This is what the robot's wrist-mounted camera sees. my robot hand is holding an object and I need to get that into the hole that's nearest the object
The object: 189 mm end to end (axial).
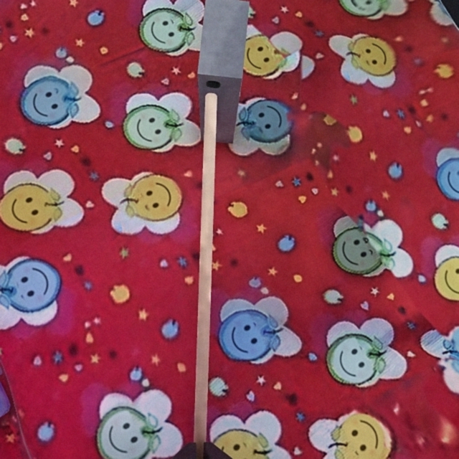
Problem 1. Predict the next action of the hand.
Swing the object's tail end 4° to the left, pivoting on its leading end. Shift the object 2 mm further from the camera. Then push it straight in.
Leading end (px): x=211, y=95
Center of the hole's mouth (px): x=213, y=84
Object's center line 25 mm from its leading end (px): x=209, y=154
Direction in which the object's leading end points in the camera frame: [0.02, -0.98, 0.18]
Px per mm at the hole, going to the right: 2.5
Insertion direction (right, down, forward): [0.09, -0.98, 0.18]
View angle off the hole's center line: 63°

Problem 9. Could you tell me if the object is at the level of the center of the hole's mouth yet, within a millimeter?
No
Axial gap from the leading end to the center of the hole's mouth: 6 mm
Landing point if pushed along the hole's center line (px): x=212, y=81
